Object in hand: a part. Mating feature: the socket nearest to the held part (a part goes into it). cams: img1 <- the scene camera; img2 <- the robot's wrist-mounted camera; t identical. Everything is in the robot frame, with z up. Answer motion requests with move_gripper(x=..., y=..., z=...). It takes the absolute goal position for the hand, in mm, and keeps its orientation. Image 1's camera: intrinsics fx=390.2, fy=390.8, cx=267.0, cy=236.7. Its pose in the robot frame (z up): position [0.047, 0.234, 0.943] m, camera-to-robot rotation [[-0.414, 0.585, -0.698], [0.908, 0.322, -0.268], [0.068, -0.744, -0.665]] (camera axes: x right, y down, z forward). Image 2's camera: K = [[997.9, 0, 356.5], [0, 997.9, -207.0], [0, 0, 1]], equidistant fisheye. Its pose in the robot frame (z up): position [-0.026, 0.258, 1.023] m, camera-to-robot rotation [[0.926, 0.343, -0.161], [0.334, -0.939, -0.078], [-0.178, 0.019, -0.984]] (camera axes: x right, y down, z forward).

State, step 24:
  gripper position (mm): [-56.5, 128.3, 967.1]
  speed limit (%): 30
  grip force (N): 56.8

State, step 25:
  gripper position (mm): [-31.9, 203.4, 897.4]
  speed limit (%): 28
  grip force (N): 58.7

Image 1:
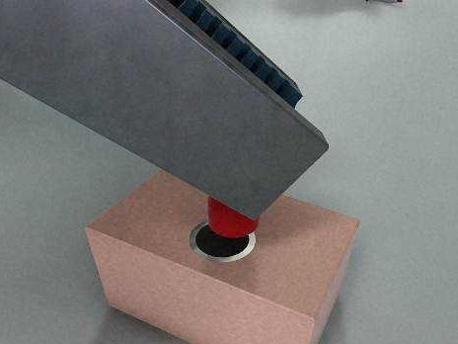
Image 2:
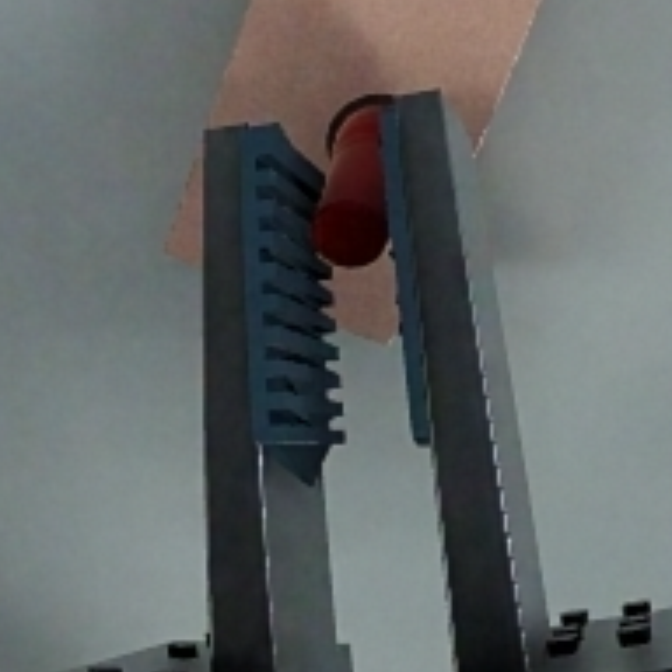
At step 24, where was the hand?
[-56.5, 128.3, 967.1]
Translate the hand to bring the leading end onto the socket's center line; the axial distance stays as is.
move_gripper(x=-31.7, y=199.8, z=897.4)
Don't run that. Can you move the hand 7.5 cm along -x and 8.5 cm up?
move_gripper(x=-106.9, y=203.4, z=982.4)
